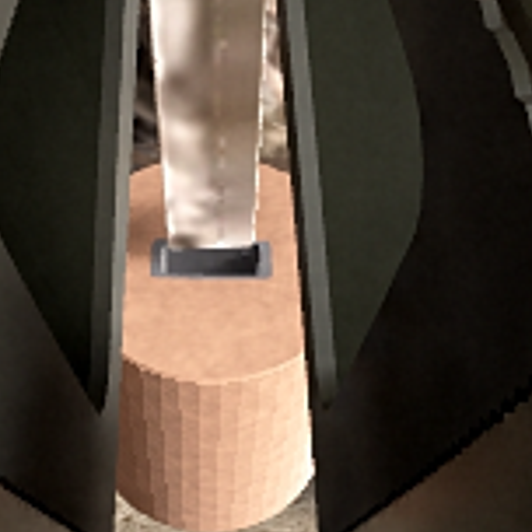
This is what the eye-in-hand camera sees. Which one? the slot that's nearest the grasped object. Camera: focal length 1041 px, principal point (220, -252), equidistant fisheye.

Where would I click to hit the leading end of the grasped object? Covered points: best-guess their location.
(210, 238)

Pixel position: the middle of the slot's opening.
(211, 259)

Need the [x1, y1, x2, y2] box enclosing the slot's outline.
[161, 242, 261, 275]

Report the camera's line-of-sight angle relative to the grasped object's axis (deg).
37

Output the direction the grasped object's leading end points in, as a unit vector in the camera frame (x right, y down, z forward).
[0.00, 0.90, 0.44]

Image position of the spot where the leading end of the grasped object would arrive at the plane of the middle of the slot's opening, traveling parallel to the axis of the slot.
(210, 269)

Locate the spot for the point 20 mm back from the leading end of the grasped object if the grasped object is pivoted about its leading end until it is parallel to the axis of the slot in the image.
(212, 134)

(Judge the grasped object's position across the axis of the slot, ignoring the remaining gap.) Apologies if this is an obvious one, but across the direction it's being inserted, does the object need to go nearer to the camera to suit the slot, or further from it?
further
